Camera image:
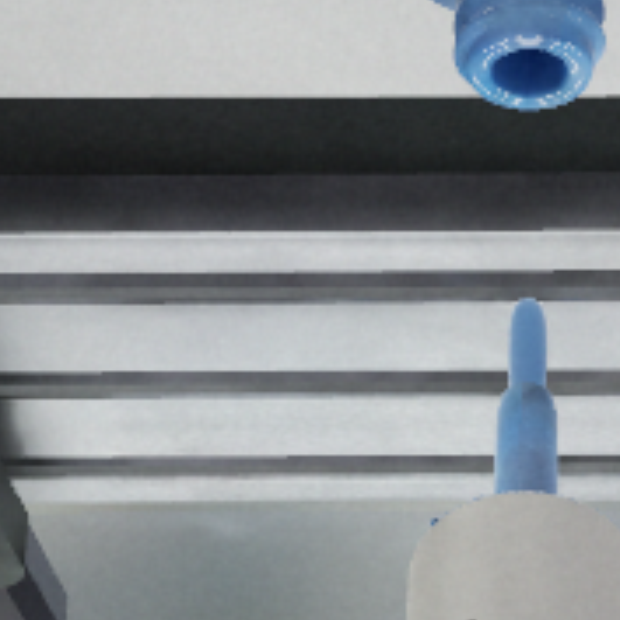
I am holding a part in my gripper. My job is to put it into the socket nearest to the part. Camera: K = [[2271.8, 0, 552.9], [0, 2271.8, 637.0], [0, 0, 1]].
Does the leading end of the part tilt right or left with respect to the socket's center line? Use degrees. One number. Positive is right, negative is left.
0

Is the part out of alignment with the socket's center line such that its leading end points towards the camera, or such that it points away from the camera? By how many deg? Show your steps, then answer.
If it were straight, the part would be seen about 60° from end-on
It's seen about 35° from end-on
Its rear end leans 60 - 35 = 25° towards the camera, so its leading end points away from the camera
Final answer: away, 25°

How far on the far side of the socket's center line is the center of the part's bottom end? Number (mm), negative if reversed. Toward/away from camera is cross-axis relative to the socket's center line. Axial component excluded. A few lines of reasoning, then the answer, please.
Leading end at [528, 304], socket at [529, 74]
Gap along the axis ≈ 18.5 mm
Pushed straight in, it lands at [528, 115]
Its miss has a component of 41.3 px away from the camera
Scale that way ≈ 7.04 px/mm
Offset = 41.3 / 7.04 = 5.9 mm
Final answer: 5.9
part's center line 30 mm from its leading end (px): [525, 541]
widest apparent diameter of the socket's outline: 74 px
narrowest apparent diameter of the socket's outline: 45 px
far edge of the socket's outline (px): [529, 96]
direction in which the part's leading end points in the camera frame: [0.00, -0.68, 0.73]
